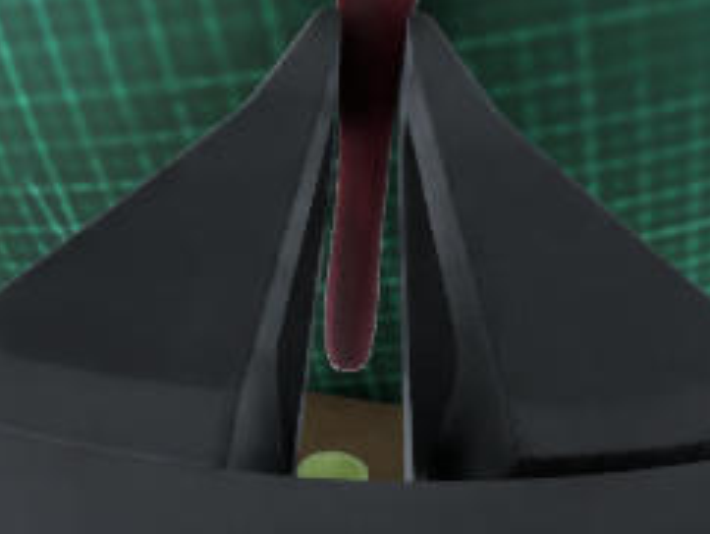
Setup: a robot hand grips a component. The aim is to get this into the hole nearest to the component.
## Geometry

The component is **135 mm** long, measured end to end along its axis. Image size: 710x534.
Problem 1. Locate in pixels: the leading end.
[347, 365]
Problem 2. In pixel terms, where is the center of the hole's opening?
[332, 474]
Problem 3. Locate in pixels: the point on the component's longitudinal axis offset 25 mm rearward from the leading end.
[354, 272]
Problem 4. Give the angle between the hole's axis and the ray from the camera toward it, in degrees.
32
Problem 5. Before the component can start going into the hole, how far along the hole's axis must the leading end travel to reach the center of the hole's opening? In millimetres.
29 mm
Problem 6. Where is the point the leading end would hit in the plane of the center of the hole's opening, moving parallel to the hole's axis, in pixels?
[343, 449]
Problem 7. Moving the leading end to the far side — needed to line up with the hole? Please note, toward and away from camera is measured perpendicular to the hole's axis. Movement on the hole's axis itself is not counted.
No
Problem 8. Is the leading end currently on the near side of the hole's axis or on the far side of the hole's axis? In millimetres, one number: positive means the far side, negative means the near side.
7
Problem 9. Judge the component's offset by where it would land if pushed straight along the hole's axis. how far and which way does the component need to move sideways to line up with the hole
2 mm left
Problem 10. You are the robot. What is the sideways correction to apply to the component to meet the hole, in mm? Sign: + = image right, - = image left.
-2 mm
